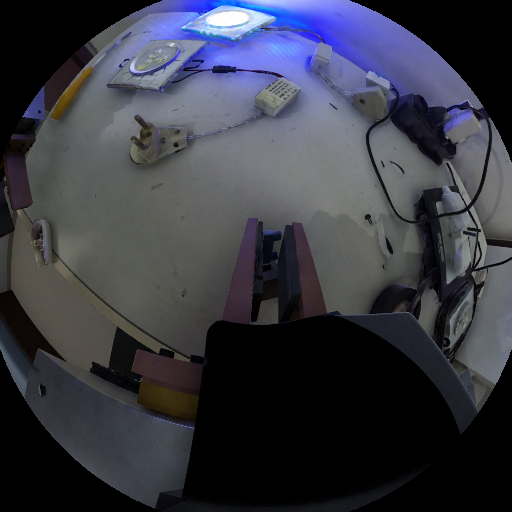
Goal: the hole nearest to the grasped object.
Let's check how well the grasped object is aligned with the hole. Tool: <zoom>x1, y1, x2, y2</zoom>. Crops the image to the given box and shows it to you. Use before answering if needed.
<zoom>220, 220, 320, 320</zoom>
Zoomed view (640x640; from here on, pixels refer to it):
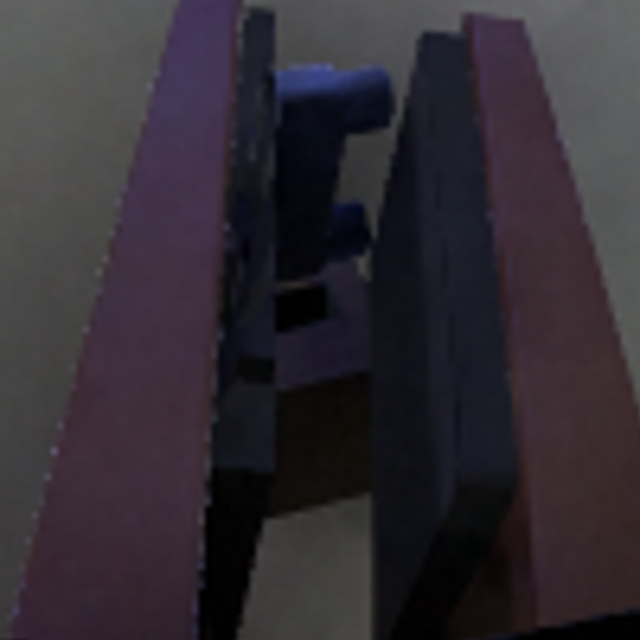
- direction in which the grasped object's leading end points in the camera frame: [-0.07, 0.78, 0.62]
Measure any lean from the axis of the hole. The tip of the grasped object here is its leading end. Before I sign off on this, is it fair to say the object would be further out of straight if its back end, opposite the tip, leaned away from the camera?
No
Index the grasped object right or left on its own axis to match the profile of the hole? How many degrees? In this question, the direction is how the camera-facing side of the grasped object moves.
10 deg left
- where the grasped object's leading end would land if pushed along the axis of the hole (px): [312, 353]
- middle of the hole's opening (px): [276, 312]
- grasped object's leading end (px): [301, 267]
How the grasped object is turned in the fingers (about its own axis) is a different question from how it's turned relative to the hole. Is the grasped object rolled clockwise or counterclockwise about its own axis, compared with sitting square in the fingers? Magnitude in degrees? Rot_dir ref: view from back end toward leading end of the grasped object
24 deg counterclockwise
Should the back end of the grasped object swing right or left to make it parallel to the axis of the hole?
left
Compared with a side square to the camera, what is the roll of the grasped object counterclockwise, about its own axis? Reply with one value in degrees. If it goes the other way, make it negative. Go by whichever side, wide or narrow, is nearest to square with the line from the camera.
+30
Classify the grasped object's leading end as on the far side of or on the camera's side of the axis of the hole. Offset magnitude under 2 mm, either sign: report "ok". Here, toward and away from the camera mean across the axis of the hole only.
camera's side
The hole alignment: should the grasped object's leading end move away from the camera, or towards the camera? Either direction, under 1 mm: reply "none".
away
